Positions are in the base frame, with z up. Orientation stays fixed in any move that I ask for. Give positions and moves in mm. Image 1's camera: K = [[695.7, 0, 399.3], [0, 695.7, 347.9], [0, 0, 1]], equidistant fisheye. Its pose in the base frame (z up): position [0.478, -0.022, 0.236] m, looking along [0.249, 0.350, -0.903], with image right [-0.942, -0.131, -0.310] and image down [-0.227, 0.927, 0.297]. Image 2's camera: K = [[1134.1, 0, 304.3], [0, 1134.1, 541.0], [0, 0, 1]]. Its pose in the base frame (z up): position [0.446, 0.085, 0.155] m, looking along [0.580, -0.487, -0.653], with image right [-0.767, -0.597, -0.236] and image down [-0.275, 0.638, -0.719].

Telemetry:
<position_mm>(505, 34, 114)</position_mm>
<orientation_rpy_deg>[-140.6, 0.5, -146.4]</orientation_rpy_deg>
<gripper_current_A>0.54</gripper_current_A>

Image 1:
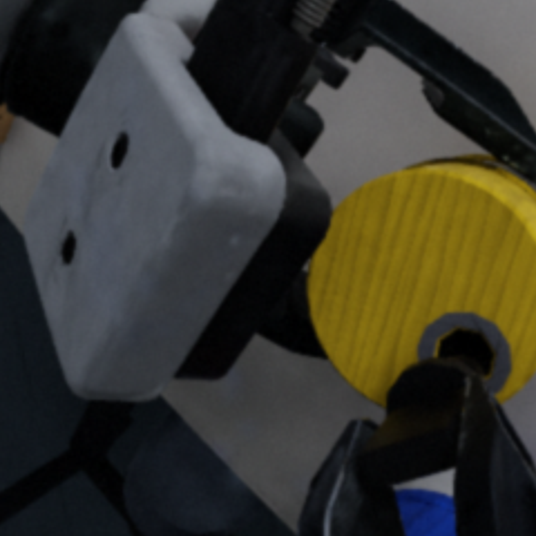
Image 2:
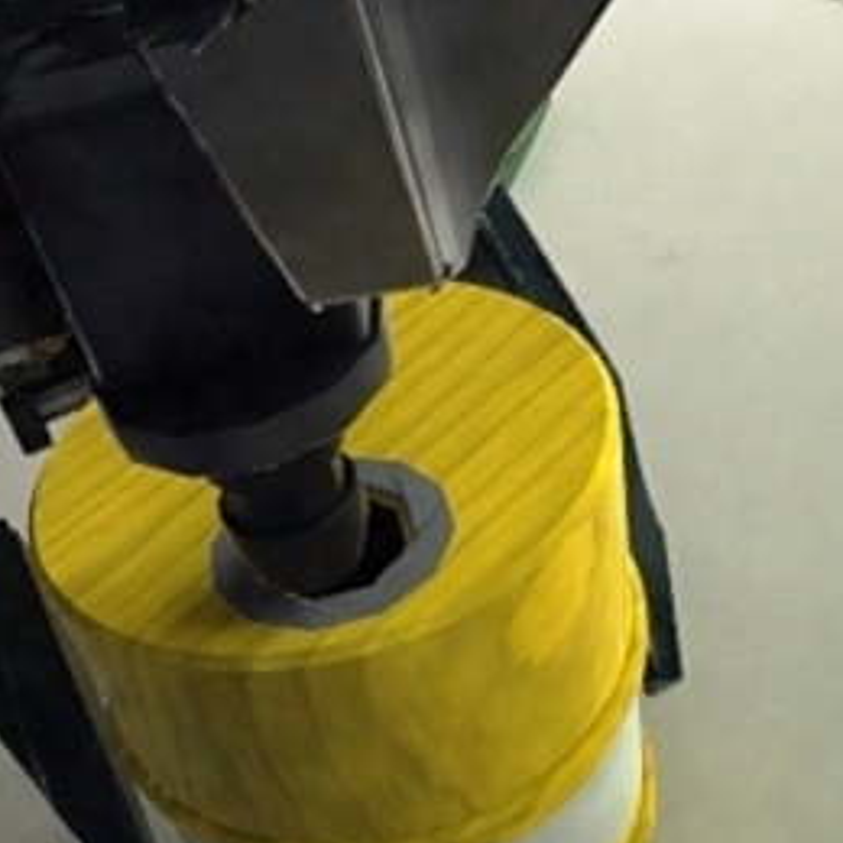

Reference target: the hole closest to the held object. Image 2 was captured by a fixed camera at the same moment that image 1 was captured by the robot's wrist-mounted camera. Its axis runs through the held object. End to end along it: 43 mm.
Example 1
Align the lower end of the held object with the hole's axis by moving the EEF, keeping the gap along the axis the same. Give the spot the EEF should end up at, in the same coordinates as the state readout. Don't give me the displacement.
(506, 30, 114)
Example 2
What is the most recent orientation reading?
[-140.6, 0.5, -146.4]
